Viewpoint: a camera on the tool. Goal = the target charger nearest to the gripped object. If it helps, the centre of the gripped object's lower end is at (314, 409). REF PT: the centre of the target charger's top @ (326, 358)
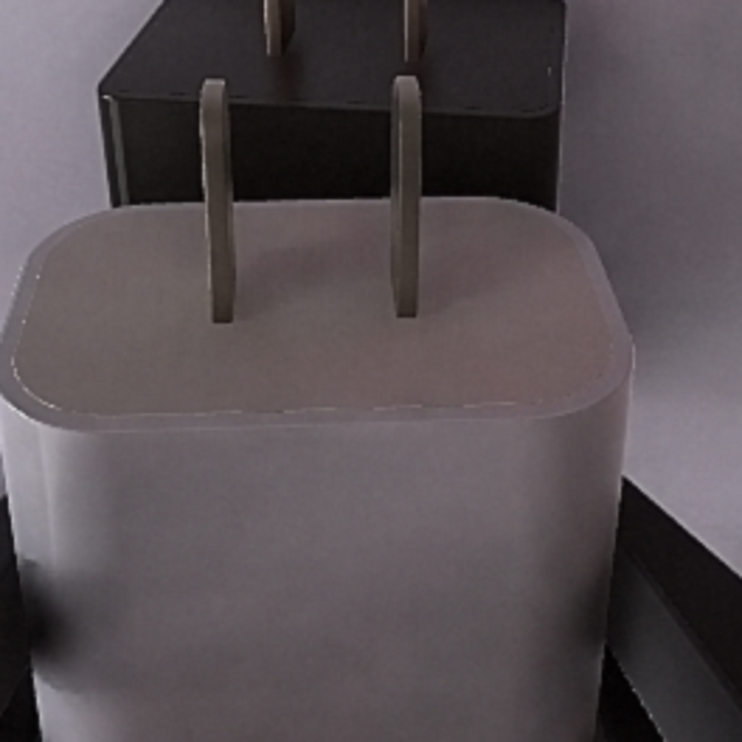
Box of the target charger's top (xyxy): [95, 93, 554, 588]
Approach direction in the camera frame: [0.17, -0.43, 0.89]
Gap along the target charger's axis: 8 mm
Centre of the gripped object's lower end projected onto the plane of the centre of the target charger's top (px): (330, 356)
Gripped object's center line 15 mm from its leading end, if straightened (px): (276, 535)
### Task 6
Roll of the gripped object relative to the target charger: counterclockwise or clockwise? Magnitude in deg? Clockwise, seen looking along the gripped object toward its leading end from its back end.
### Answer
1° clockwise
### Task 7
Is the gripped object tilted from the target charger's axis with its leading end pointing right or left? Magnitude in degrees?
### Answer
12° left
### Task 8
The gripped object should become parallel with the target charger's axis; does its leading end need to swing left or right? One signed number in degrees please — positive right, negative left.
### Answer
+12
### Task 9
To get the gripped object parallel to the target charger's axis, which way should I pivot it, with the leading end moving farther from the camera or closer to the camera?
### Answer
Closer
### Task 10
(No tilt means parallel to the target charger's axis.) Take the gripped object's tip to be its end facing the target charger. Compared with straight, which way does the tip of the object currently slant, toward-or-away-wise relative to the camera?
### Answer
Away from the camera
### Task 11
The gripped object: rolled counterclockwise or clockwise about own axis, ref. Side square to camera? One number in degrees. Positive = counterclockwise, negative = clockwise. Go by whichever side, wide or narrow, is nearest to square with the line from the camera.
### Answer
-1
